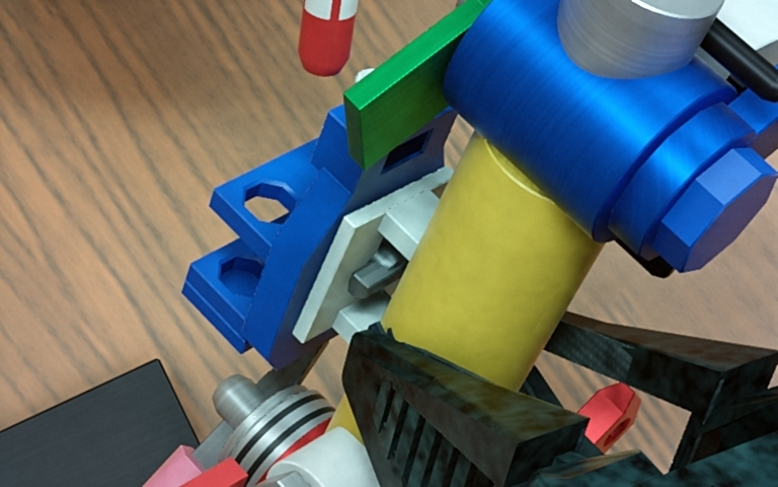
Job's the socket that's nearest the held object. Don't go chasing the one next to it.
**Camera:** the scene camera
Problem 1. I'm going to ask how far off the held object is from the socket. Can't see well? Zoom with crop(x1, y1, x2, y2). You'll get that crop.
crop(140, 10, 490, 360)
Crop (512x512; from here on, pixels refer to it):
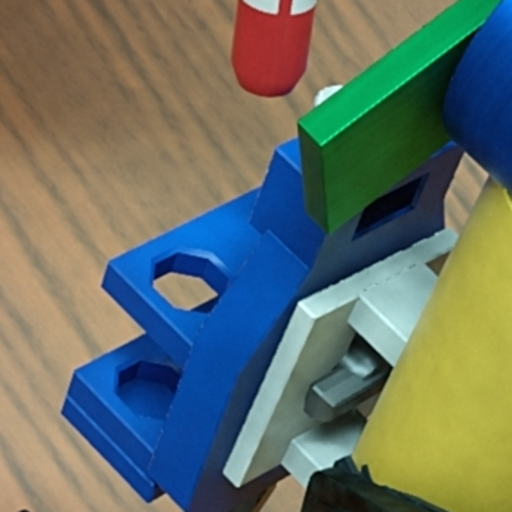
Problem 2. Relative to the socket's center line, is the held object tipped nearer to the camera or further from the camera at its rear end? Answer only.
further
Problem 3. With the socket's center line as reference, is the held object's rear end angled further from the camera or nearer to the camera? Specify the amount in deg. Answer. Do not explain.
further, 8.1°
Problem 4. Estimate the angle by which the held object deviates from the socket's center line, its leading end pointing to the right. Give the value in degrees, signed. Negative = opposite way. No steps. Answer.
10.8
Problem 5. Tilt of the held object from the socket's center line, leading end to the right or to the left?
right
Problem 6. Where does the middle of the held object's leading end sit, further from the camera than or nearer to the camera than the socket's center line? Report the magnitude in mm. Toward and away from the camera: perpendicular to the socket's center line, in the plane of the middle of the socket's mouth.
0.0 mm
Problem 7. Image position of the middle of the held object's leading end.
(265, 83)
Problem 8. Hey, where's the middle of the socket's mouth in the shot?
(192, 279)
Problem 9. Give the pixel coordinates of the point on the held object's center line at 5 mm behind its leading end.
(270, 46)
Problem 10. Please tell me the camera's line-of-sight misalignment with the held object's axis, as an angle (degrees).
58.7°
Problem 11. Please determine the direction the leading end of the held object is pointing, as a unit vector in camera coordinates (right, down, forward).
[-0.14, 0.80, 0.59]
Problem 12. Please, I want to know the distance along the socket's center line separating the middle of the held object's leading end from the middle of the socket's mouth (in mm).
34.1 mm
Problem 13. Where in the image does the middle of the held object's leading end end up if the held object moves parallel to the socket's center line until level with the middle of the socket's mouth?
(193, 280)
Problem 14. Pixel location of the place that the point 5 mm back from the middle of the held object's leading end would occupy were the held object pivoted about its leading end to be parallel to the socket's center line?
(277, 52)
